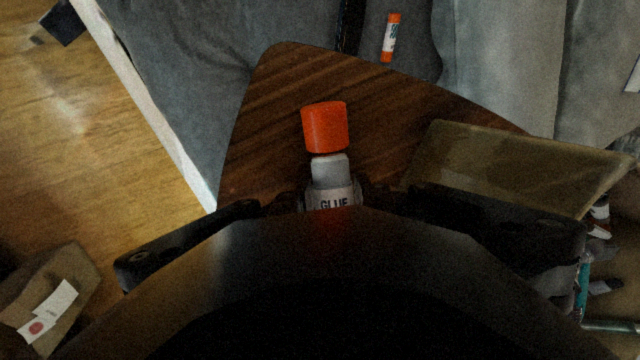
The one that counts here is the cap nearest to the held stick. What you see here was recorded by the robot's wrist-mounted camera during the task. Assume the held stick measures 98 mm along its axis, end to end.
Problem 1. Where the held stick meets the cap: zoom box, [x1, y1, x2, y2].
[270, 120, 370, 220]
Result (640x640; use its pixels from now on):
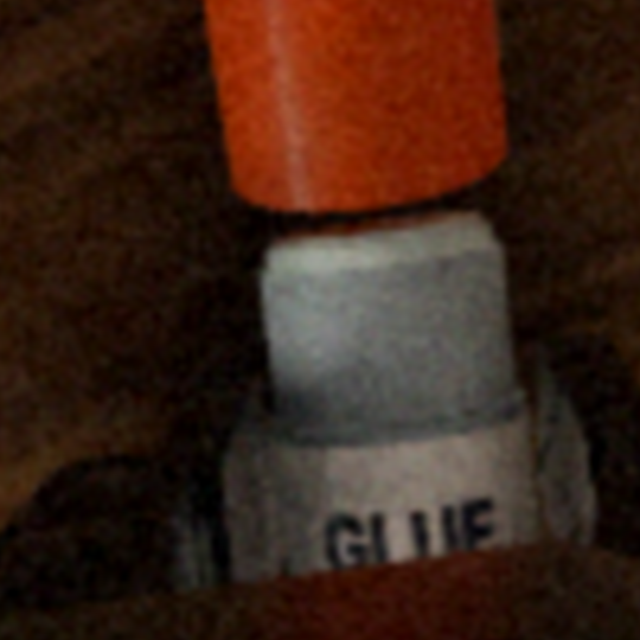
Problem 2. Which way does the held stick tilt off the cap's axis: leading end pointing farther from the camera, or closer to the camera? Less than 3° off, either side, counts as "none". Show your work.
Leading end at [376, 224]
30 mm back along its center line: [409, 514]
If it were straight, that would be at [410, 486]
The difference has a component of 37.0 px closer to the camera
At about 4.6 px/mm, that's 37.0 / 4.6 = 8.0 mm
Its back end leans asin(8.0 / 30) = 15° that way, so its leading end points farther from the camera
So: farther
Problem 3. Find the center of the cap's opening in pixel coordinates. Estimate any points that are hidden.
[370, 165]
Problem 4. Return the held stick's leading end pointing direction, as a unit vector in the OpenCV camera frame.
[-0.12, -0.98, -0.15]
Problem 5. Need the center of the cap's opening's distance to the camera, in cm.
15.6 cm
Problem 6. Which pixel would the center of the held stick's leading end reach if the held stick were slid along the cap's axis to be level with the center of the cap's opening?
[368, 165]
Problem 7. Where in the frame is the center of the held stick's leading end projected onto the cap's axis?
[377, 224]
